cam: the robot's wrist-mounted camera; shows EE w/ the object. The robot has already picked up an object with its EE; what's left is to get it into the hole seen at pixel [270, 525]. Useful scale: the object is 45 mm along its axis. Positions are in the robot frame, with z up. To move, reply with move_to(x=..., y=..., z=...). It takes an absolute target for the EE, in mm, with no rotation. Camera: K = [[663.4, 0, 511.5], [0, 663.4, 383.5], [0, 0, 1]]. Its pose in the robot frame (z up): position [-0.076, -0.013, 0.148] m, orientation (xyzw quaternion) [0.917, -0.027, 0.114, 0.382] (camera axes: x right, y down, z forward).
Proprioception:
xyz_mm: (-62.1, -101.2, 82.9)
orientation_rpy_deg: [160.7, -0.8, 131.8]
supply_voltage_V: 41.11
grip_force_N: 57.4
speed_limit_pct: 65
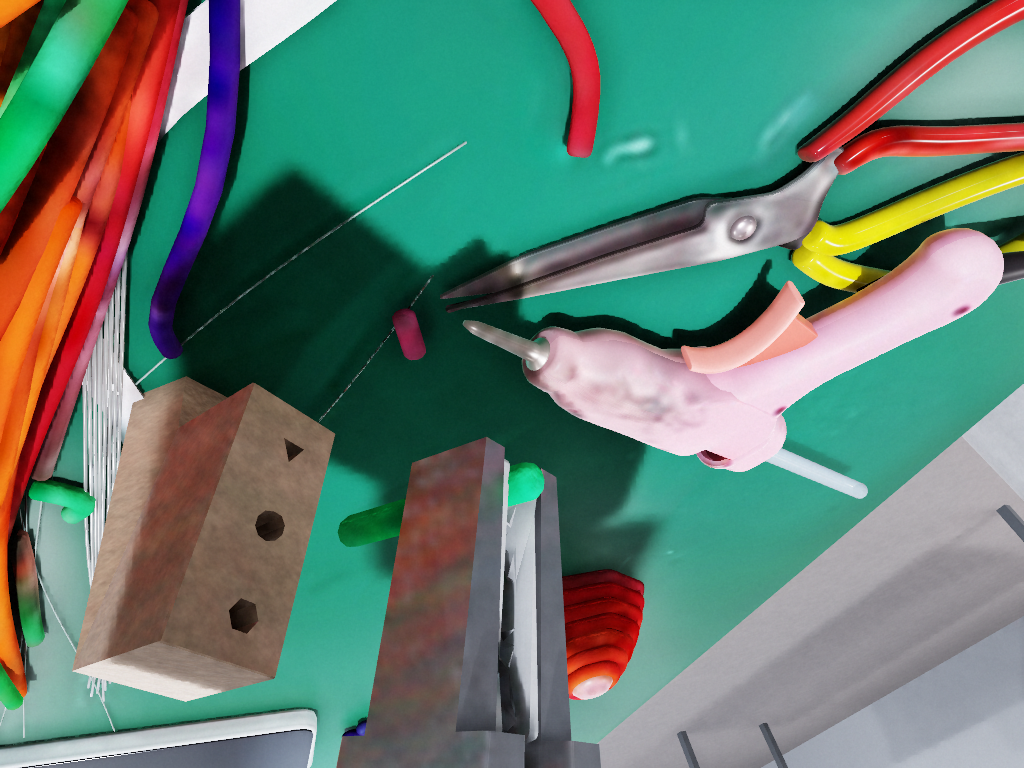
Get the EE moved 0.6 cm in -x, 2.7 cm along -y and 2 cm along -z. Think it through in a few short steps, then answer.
Now at (-62.1, -101.2, 82.9)
Move by (-6.0, -27.0, -20.0)
x: -62.1 - 6.0 = -68.1
y: -101.2 - 27.0 = -128.2
z: 82.9 - 20.0 = 62.9
=> move_to(x=-68.1, y=-128.2, z=62.9)
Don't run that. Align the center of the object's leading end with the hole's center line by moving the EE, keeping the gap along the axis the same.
move_to(x=-60.3, y=-99.8, z=74.0)
